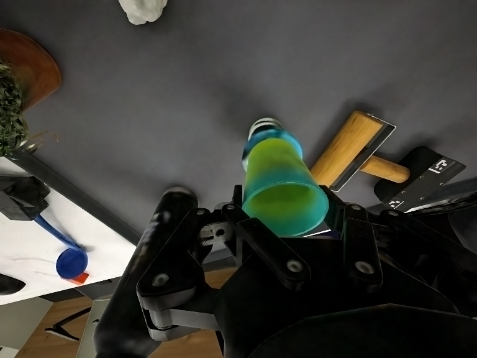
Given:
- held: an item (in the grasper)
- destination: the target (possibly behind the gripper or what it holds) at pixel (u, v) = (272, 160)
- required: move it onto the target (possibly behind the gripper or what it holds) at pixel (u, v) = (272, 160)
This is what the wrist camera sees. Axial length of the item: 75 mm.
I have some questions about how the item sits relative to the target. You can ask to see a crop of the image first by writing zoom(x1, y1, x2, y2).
zoom(160, 80, 350, 270)
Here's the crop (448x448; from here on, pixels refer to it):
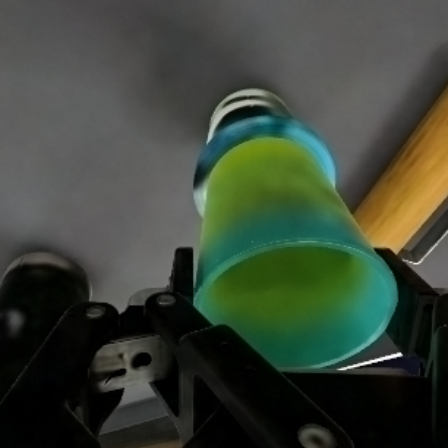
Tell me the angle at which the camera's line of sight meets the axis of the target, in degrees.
33.3
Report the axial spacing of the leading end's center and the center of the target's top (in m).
0.018
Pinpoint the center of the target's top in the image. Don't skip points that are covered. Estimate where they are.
(263, 190)
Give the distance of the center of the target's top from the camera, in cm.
22.7 cm
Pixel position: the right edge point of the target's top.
(336, 173)
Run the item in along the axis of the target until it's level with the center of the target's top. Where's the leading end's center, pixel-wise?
(259, 166)
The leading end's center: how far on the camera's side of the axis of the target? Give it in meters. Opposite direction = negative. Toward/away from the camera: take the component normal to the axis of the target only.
+0.014
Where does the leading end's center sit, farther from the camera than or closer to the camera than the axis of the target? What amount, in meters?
0.014 m closer
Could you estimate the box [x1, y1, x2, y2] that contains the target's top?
[193, 124, 335, 245]
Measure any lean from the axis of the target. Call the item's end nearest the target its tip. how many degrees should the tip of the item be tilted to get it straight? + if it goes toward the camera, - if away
-2.2°
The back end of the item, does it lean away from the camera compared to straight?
Yes
